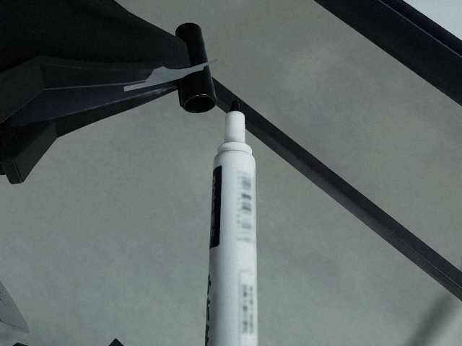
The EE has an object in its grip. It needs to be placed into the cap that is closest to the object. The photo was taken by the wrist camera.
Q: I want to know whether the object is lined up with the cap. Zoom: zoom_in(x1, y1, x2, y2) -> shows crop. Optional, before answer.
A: zoom_in(160, 10, 300, 150)
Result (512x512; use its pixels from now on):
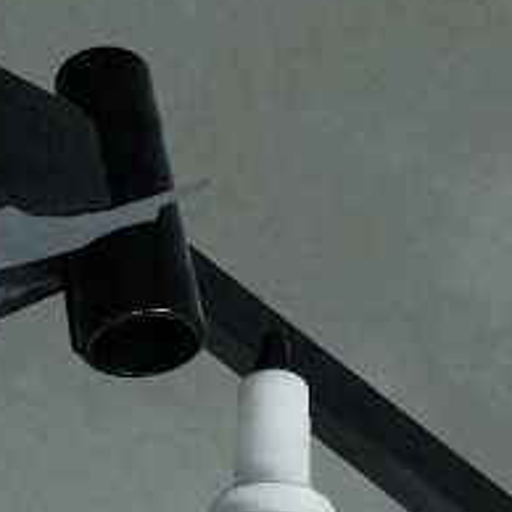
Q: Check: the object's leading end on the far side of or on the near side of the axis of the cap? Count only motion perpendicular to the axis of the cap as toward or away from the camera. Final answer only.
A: Near side
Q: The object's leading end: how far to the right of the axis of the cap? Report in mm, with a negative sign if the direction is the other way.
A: +14.3
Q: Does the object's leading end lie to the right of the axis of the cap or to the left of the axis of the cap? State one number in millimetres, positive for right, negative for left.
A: +14.3
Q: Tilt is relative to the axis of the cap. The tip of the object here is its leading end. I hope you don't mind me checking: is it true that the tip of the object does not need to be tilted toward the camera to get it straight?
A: No
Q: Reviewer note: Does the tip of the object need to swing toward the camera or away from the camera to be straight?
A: The tip needs to swing 8.0° toward the camera.
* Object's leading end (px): (274, 330)
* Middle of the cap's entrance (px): (143, 346)
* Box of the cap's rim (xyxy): [90, 317, 195, 373]
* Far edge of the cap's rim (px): (150, 371)
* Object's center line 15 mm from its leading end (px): (272, 449)
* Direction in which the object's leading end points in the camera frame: [0.02, -0.89, 0.46]
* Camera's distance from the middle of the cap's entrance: 16.6 cm
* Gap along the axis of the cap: 4.1 mm
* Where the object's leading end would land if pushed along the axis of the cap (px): (267, 296)
